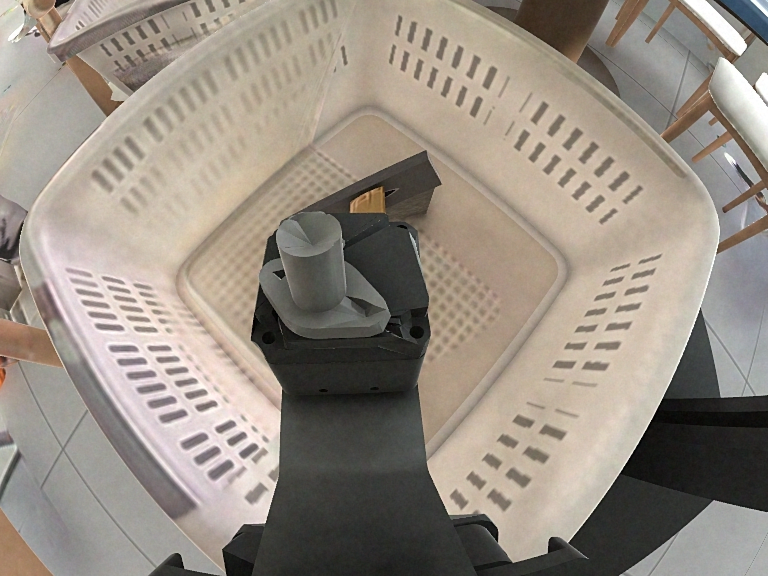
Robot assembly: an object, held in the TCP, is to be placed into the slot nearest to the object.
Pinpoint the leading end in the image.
(366, 194)
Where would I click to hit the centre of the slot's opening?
(377, 197)
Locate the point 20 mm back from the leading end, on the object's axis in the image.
(366, 208)
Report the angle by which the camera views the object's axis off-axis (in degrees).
35°
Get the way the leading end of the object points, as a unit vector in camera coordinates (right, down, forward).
[-0.03, -0.77, 0.64]
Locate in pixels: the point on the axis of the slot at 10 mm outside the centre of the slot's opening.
(377, 204)
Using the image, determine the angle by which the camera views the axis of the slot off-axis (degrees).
38°
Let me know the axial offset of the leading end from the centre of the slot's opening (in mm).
2.9 mm
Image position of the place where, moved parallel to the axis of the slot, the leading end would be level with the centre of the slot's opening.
(367, 191)
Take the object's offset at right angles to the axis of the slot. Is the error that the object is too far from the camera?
No
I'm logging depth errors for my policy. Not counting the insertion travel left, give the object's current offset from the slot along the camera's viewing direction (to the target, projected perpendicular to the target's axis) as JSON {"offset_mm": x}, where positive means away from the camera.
{"offset_mm": -6.0}
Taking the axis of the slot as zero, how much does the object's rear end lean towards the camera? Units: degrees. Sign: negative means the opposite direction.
2
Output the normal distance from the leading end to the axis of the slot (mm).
11.1 mm
